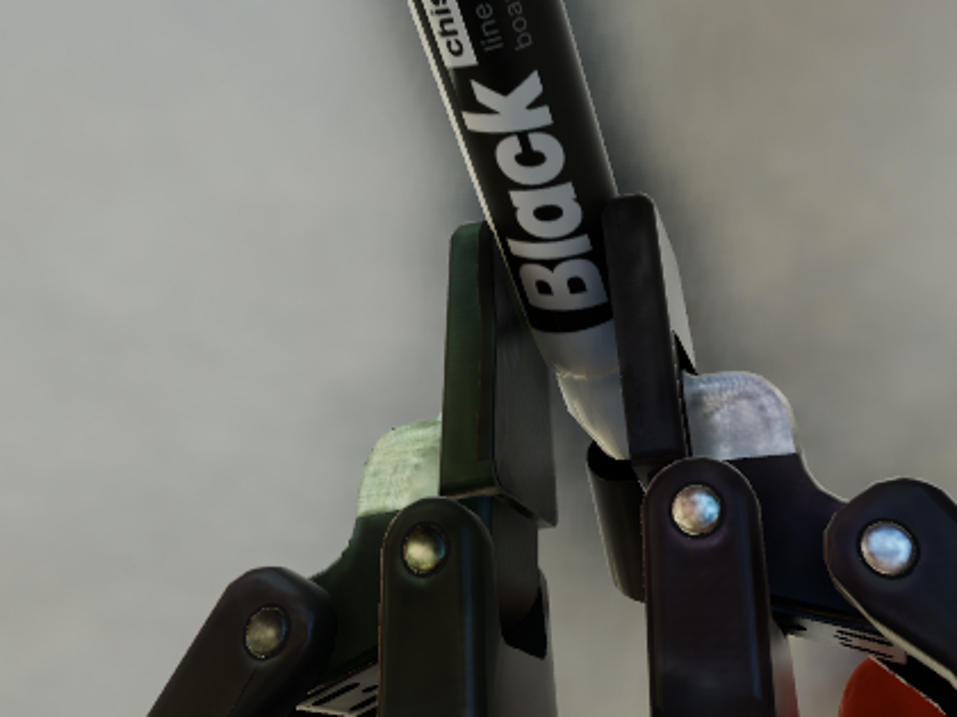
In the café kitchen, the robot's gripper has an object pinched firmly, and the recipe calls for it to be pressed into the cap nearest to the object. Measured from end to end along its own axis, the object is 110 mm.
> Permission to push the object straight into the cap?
No. Tilt the object's tail end 2.7 degrees away from the camera, pivoting on its leading end. Then push it straight in.
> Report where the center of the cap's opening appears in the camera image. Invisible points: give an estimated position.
(633,448)
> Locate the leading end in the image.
(628,440)
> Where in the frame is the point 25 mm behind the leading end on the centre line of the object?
(586,310)
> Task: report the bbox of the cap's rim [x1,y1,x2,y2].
[587, 418, 679, 481]
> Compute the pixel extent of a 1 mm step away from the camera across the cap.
4.1
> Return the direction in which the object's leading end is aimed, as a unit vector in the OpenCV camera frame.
[0.26, 0.85, 0.45]
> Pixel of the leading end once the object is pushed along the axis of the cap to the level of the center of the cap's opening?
(631,449)
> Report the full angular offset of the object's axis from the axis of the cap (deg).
3.1
